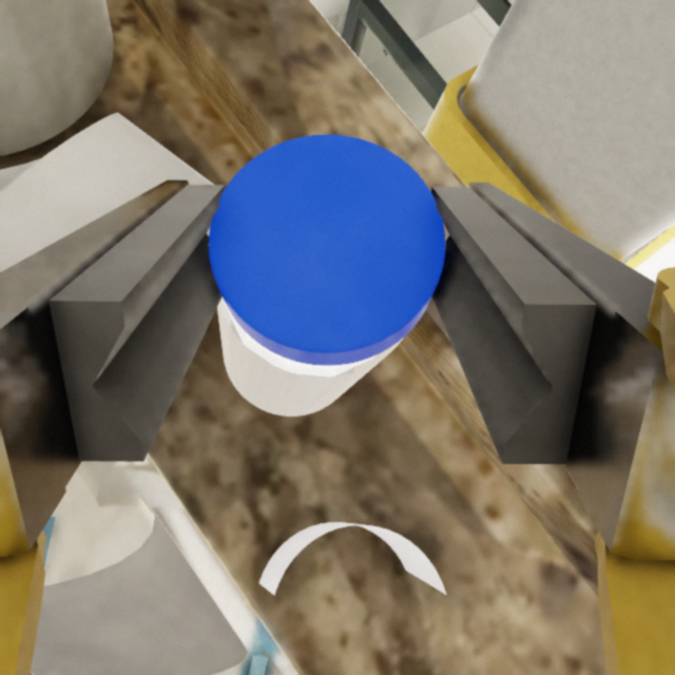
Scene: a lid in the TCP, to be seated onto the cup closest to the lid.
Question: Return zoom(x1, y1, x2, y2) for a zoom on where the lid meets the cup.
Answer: zoom(130, 160, 510, 540)
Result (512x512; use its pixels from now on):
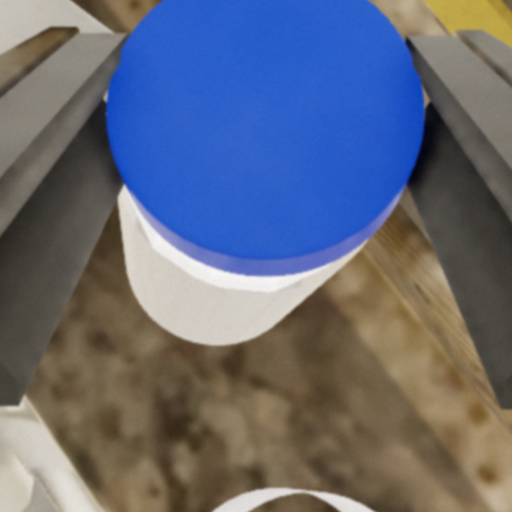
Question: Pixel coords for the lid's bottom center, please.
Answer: [266, 131]
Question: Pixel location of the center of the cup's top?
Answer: [253, 161]
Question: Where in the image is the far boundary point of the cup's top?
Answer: [293, 61]
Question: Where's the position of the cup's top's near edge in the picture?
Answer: [209, 273]
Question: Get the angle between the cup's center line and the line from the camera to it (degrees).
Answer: 25 deg
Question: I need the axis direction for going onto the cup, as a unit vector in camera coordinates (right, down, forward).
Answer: [-0.18, 0.30, 0.93]
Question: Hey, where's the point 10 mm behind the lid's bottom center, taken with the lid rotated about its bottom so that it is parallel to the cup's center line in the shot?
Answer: [277, 101]
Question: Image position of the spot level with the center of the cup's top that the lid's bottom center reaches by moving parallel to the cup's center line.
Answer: [260, 147]
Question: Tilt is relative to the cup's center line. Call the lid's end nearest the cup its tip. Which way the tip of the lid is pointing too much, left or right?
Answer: It points too much to the right.
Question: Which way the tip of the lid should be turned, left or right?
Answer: It should be turned to the left.
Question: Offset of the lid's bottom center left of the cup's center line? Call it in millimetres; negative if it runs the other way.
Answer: -0.1
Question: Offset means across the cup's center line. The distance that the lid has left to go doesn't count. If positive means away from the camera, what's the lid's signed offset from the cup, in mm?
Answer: +2.8 mm
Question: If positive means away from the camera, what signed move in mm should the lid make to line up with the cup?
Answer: -2.8 mm
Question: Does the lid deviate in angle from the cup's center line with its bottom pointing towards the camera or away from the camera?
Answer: Away
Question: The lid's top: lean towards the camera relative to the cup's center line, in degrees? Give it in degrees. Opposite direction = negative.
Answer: 6
